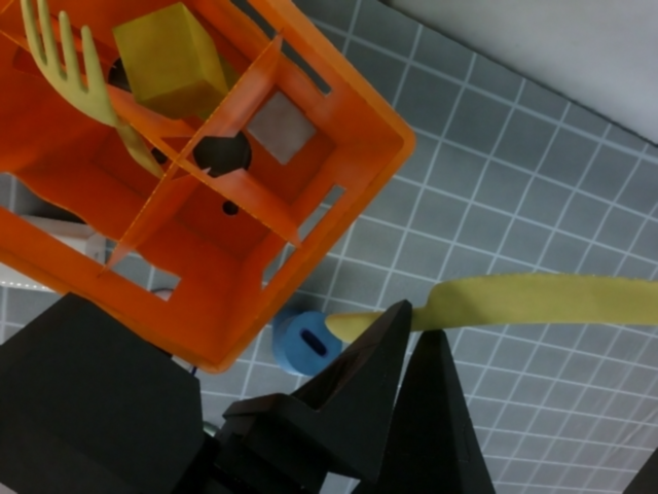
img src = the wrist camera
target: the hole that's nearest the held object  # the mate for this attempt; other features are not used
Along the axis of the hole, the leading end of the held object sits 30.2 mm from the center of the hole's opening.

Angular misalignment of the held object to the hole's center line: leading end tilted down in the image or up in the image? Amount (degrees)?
2° up
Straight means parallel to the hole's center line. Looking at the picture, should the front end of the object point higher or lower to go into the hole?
lower
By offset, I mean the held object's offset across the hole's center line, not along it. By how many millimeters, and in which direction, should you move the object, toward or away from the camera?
2.2 mm toward the camera
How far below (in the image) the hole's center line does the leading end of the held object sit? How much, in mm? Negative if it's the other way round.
-6.7
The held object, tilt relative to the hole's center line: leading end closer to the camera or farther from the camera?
Closer
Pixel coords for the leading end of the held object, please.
[331, 329]
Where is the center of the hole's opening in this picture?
[314, 342]
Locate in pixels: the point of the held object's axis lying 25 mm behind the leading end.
[350, 327]
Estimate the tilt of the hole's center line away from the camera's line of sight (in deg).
21
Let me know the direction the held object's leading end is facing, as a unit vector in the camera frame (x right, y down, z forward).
[-0.44, 0.28, 0.86]
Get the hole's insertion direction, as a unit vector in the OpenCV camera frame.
[-0.39, 0.30, 0.87]
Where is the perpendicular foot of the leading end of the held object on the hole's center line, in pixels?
[330, 340]
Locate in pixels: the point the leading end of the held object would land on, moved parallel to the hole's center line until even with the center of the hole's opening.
[315, 332]
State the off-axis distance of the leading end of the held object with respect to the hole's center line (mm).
7.1
